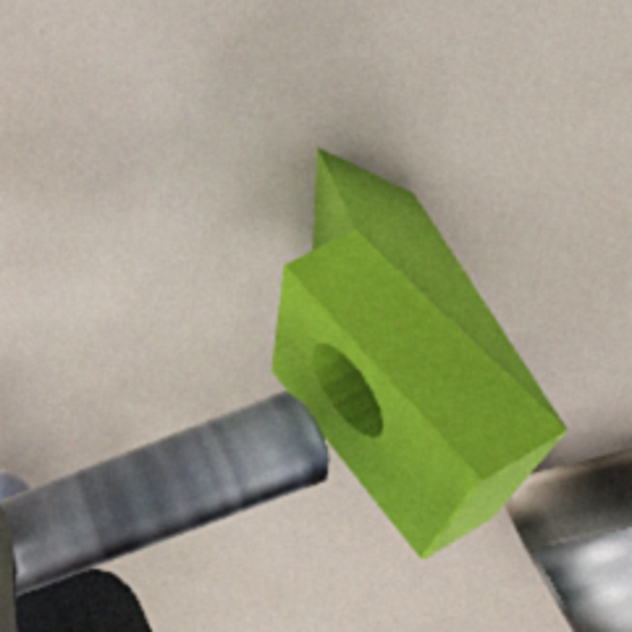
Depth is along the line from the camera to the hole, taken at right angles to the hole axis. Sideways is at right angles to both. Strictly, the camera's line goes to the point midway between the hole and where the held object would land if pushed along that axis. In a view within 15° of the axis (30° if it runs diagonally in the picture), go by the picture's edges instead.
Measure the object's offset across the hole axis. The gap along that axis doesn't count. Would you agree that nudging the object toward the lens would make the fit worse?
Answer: No
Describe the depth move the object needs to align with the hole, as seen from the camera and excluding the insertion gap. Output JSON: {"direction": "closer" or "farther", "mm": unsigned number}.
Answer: {"direction": "closer", "mm": 13}
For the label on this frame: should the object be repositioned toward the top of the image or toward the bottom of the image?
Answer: Top
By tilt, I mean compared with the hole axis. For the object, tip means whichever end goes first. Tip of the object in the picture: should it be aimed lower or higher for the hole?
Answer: higher
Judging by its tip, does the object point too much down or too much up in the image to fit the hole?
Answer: down
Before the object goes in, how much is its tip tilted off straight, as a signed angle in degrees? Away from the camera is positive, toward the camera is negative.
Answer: -4°
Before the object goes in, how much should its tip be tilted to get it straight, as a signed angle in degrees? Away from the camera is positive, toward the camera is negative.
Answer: +4°
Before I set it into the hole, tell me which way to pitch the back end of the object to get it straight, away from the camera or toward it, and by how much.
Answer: Toward the camera by 4°
